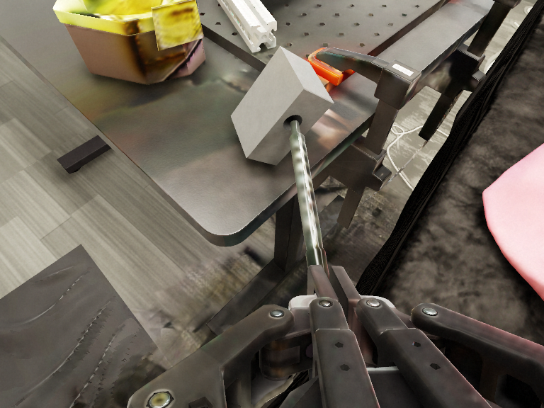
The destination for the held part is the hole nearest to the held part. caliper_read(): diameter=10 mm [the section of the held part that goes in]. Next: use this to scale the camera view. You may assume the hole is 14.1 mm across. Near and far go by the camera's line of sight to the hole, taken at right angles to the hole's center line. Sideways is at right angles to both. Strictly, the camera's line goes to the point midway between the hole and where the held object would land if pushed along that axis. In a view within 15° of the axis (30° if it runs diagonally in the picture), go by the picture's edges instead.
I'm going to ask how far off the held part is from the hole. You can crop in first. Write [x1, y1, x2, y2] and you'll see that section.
[250, 90, 350, 190]
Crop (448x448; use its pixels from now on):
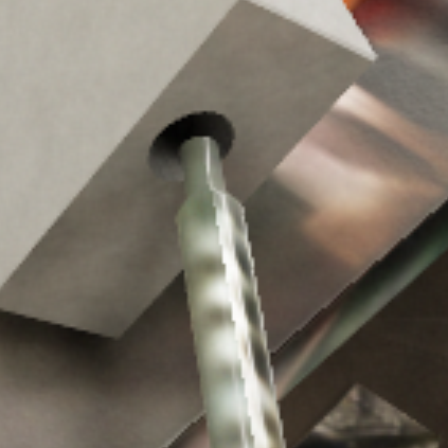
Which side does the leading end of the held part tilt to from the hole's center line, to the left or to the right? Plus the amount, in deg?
Right, 13.1 degrees
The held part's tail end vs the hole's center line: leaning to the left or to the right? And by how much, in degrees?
Left, 13.1 degrees
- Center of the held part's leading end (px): (198, 149)
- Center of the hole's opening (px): (191, 147)
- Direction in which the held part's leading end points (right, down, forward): [-0.09, -0.87, 0.48]
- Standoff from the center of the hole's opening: 1 mm
